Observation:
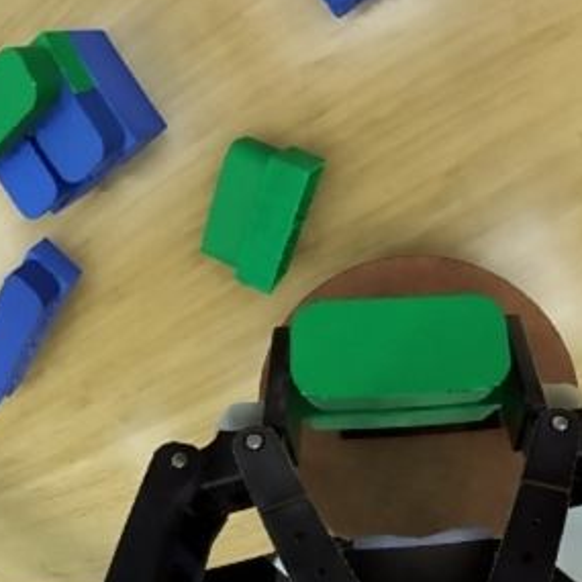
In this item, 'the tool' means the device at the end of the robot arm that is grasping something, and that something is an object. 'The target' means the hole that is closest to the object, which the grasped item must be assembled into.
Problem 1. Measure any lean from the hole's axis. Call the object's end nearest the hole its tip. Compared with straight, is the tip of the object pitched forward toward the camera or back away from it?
The tip is pitched back away from the camera.
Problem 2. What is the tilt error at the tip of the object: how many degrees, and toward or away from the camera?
6° away from the camera
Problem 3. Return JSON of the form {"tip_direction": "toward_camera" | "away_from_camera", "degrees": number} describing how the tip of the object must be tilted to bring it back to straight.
{"tip_direction": "toward_camera", "degrees": 6}
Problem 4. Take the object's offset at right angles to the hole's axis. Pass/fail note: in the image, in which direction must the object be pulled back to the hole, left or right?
Right
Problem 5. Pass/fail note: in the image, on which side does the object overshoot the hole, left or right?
Left
